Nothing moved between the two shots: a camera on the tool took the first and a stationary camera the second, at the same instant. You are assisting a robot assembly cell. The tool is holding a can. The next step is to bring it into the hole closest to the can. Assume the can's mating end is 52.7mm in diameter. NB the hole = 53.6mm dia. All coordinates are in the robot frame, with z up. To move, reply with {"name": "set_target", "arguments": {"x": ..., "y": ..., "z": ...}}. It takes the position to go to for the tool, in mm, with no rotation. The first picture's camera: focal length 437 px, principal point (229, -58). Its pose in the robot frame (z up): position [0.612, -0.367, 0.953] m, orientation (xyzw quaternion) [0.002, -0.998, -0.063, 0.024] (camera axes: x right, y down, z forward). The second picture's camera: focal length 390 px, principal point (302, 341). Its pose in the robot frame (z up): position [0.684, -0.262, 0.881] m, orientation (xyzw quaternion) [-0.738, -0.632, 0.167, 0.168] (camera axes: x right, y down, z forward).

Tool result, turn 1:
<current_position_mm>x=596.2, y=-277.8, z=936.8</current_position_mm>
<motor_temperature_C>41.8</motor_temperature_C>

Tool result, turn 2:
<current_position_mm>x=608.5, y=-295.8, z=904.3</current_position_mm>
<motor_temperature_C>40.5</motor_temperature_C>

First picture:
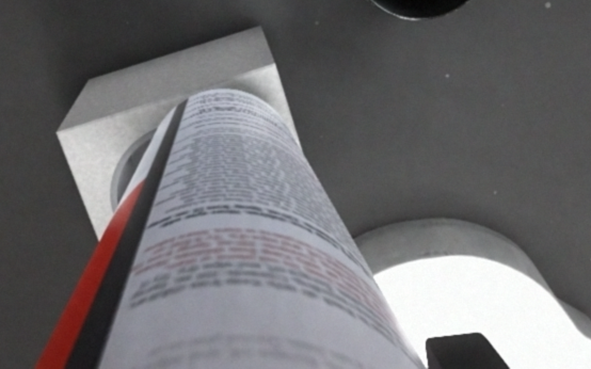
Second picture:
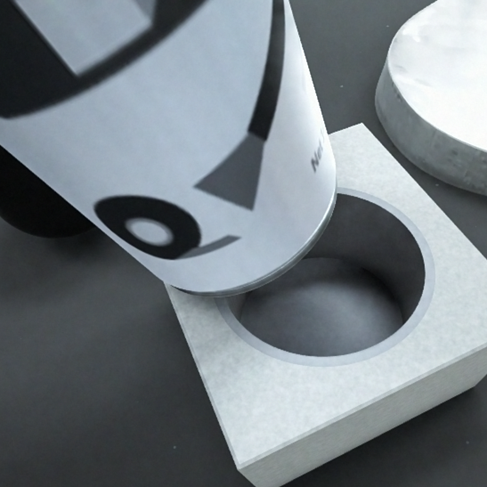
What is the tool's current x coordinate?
608.5 mm

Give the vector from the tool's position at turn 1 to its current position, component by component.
x=12.3, y=-18.0, z=-32.5

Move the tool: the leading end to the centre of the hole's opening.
{"name": "set_target", "arguments": {"x": 621.6, "y": -276.5, "z": 893.8}}
